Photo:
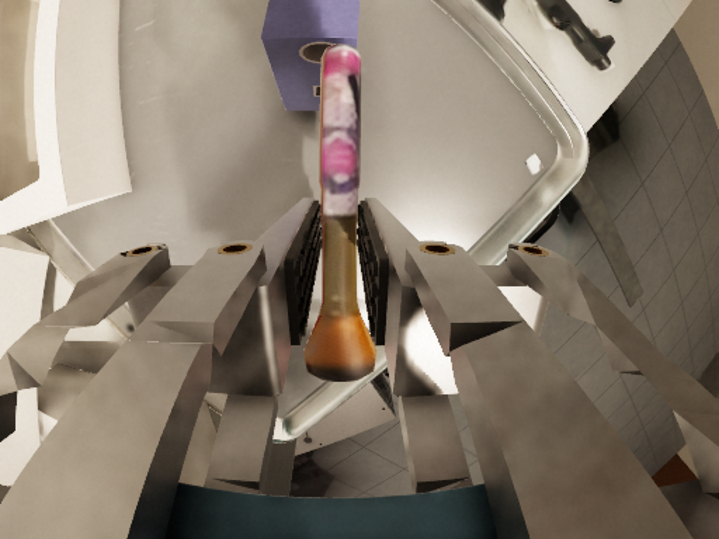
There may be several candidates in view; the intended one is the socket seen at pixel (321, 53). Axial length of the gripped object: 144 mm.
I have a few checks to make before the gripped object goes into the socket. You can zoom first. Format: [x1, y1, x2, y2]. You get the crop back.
[240, 0, 480, 240]
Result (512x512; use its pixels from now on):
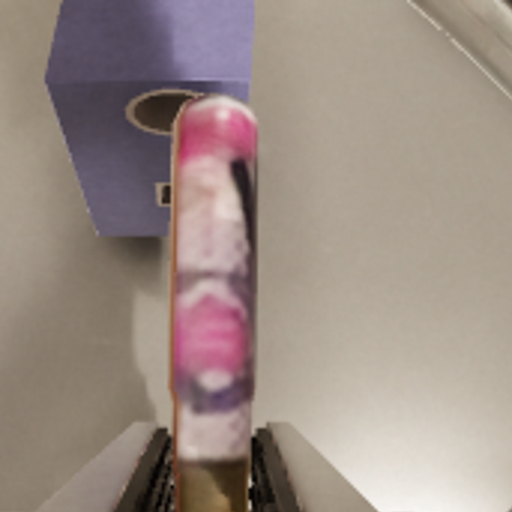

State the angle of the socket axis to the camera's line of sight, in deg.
53.9°

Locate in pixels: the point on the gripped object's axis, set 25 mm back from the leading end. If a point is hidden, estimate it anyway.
(214, 220)

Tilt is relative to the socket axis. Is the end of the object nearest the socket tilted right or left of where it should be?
left

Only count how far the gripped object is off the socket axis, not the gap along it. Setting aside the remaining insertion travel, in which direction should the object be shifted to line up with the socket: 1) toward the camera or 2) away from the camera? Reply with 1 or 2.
2

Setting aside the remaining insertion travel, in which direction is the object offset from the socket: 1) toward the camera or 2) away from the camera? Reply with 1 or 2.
1

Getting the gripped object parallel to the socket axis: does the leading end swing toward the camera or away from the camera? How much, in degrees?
away, 10.0°

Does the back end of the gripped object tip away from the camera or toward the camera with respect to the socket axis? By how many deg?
away, 10.0°

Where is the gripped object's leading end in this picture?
(216, 105)

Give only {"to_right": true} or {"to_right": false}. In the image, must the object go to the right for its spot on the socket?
{"to_right": false}

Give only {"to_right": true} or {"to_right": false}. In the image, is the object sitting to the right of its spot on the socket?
{"to_right": true}

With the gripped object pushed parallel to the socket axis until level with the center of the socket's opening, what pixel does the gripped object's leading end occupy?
(219, 64)
